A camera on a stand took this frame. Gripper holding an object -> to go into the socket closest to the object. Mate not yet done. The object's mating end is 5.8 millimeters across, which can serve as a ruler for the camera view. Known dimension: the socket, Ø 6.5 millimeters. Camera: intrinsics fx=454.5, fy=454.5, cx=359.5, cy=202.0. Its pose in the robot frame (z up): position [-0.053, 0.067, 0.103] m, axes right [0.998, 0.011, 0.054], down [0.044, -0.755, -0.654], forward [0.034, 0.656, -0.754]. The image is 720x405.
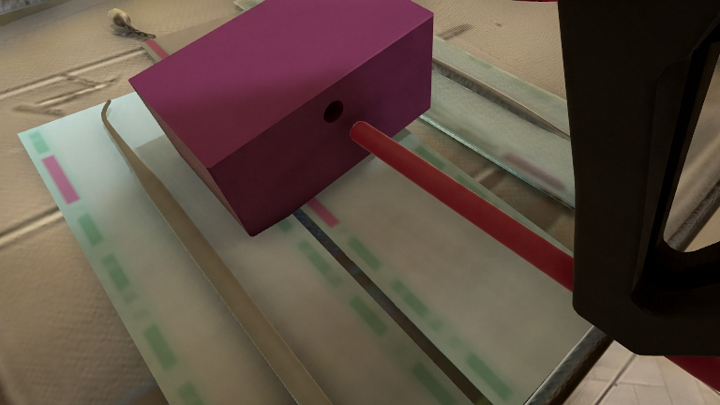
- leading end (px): (356, 129)
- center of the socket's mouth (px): (333, 111)
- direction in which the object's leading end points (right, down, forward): [-0.75, -0.56, 0.37]
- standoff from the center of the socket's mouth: 6.4 mm
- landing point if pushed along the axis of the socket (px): (339, 116)
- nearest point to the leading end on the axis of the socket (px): (350, 124)
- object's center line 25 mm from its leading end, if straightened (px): (428, 186)
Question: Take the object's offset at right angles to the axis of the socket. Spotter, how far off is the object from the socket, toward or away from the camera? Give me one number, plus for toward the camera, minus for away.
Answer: -3.1 mm
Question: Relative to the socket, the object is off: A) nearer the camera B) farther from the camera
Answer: B
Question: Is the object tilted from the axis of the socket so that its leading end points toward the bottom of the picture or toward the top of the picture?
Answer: down
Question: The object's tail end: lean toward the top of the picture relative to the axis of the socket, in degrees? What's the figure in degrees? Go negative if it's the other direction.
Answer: 4
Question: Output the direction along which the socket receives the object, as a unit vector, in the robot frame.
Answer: [-0.66, 0.75, 0.00]
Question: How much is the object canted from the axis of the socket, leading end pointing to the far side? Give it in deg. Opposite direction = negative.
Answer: -7
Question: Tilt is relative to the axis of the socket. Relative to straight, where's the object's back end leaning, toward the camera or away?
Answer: It's leaning away from the camera.
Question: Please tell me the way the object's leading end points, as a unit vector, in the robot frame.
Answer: [-0.76, 0.65, 0.05]
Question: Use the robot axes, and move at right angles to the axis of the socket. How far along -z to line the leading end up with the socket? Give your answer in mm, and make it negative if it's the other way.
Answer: -2.4
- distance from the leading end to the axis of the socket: 3.1 mm
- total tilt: 8°
